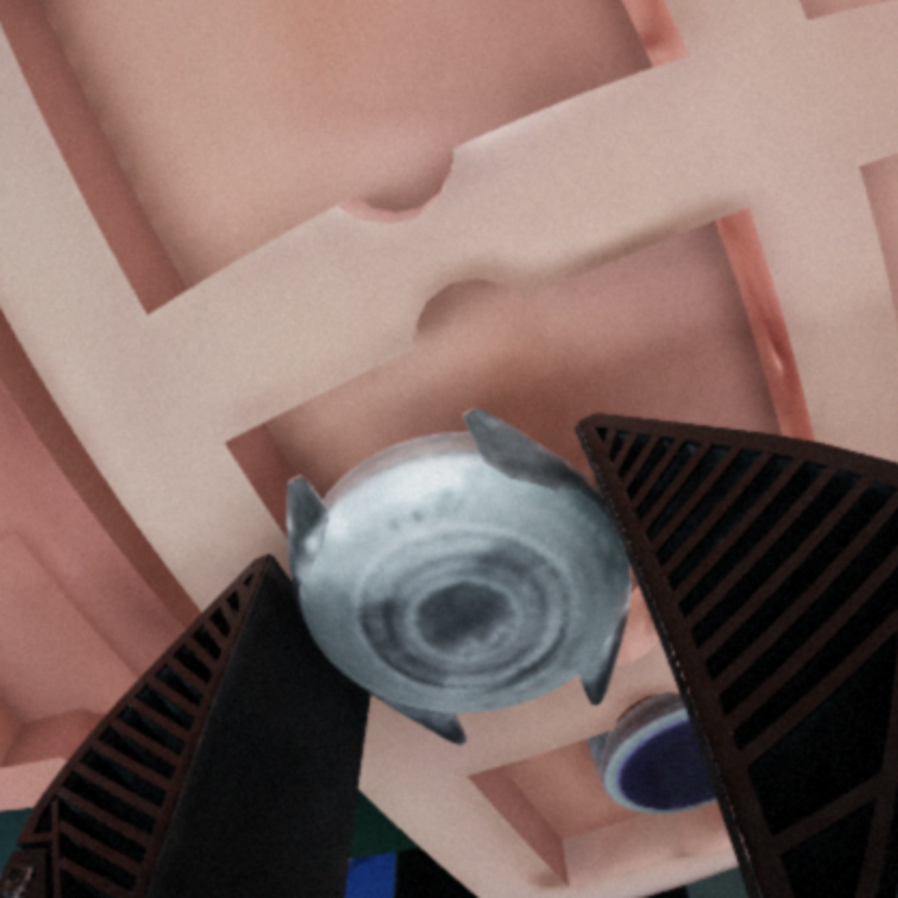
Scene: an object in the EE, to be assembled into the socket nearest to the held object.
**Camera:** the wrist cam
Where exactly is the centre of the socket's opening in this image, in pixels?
[561, 500]
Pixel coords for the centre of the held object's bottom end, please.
[463, 568]
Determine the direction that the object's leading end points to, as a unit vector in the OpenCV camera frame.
[-0.04, -0.47, 0.88]
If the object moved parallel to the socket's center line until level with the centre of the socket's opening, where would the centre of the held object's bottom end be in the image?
[461, 522]
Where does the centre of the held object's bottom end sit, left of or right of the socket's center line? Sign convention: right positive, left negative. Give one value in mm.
-14.9
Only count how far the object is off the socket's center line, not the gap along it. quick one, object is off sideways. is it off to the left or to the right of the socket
to the left
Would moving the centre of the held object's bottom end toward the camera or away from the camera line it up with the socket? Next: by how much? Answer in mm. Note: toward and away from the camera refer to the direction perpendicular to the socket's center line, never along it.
toward, 1.0 mm
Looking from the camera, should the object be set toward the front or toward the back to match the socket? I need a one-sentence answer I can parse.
It should be set toward the front.
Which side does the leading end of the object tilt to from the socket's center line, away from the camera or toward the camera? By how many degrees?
toward, 2 degrees
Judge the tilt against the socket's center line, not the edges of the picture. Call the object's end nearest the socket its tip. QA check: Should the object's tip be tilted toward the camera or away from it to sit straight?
The tip should be tilted 2° away from the camera.
